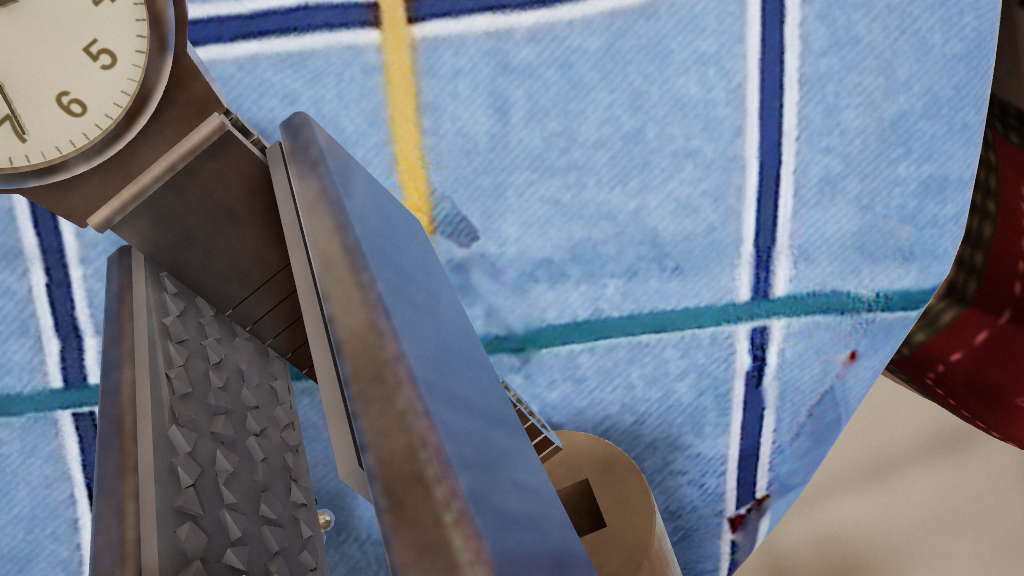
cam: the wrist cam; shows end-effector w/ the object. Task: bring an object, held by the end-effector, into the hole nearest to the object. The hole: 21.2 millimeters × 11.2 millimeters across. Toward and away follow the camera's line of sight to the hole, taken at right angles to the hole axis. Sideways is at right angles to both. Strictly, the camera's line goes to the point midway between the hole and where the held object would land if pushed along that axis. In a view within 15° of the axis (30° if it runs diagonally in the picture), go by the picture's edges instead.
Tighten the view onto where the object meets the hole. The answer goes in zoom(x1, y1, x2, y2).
zoom(410, 336, 650, 576)
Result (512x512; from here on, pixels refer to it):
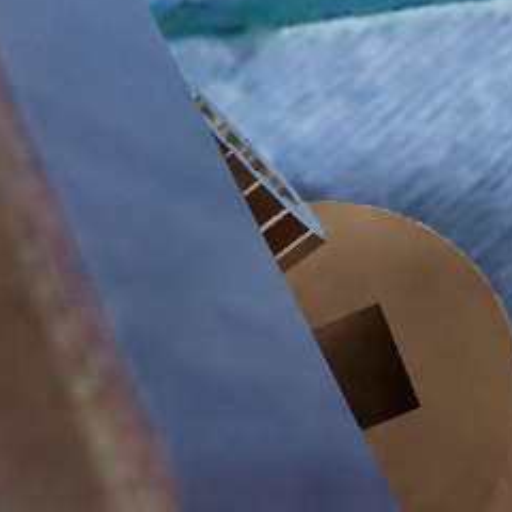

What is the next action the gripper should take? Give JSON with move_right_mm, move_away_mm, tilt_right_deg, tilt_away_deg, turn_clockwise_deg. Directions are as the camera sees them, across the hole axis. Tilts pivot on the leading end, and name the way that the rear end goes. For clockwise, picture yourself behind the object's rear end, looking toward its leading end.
{"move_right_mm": -0.3, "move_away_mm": 2.2, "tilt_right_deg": 13, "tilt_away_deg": -9, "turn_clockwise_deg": 7}

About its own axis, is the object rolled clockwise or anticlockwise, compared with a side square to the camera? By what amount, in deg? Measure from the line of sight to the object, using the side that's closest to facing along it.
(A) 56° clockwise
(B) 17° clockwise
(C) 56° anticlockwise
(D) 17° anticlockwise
B

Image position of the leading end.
(235, 296)

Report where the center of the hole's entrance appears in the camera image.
(289, 398)

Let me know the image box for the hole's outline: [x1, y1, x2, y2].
[165, 302, 420, 500]

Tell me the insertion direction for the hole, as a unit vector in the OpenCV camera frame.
[0.29, 0.65, 0.70]

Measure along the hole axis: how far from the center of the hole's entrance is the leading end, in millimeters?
21 mm

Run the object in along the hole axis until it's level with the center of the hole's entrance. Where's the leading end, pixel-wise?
(303, 416)
